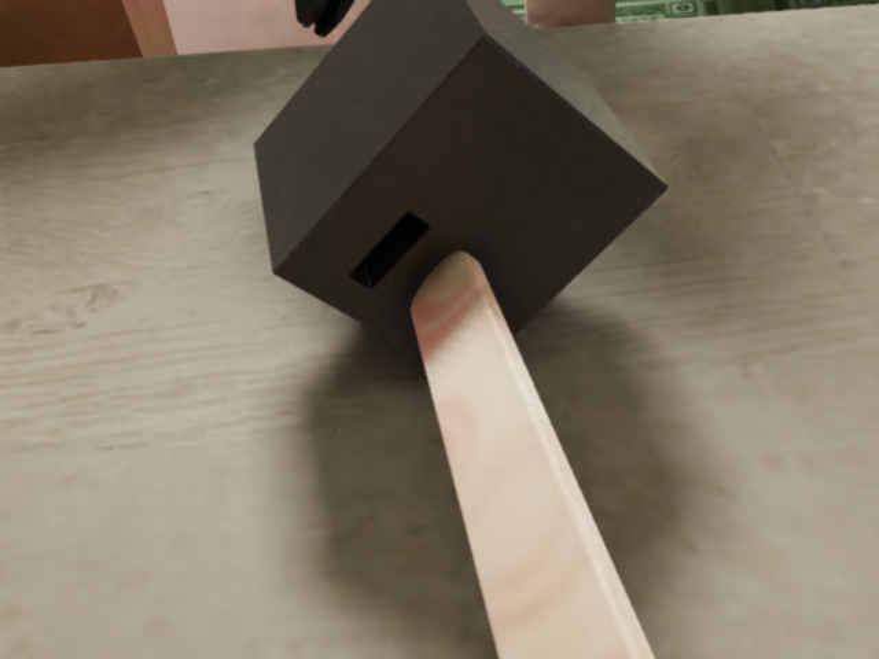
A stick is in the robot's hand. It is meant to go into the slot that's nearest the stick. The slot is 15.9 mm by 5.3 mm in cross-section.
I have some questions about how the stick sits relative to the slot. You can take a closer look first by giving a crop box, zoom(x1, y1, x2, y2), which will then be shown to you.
zoom(310, 120, 680, 490)
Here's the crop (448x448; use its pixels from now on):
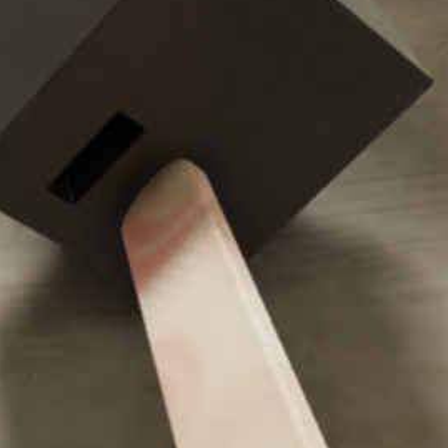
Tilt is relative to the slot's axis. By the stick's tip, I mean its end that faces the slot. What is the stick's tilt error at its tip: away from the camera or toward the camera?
The tip is off by 14° away from the camera.
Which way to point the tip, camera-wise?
Toward the camera.
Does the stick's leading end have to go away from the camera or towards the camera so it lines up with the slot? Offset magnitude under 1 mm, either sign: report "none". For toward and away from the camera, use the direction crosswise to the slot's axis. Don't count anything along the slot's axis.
towards
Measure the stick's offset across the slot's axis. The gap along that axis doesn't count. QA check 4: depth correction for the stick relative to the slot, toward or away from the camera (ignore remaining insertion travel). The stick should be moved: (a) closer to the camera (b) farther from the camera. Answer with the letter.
a
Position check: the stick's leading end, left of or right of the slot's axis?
right
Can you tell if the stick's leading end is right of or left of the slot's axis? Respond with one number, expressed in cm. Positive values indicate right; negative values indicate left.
0.71
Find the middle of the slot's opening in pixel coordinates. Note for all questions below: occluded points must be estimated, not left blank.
x=95, y=159
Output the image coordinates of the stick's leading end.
x=158, y=188
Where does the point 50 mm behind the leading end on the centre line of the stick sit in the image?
x=219, y=371
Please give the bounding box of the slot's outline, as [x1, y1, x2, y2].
[45, 110, 146, 206]
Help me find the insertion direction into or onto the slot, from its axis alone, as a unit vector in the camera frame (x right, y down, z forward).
[-0.21, -0.62, 0.76]
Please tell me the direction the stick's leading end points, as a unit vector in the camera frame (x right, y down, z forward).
[-0.13, -0.44, 0.89]
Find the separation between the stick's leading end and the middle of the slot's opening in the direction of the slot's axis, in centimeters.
0.17 cm
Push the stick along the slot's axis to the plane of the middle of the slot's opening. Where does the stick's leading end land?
x=155, y=181
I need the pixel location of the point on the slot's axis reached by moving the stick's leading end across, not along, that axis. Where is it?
x=97, y=166
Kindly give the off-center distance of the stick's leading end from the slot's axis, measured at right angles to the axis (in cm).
1.00 cm
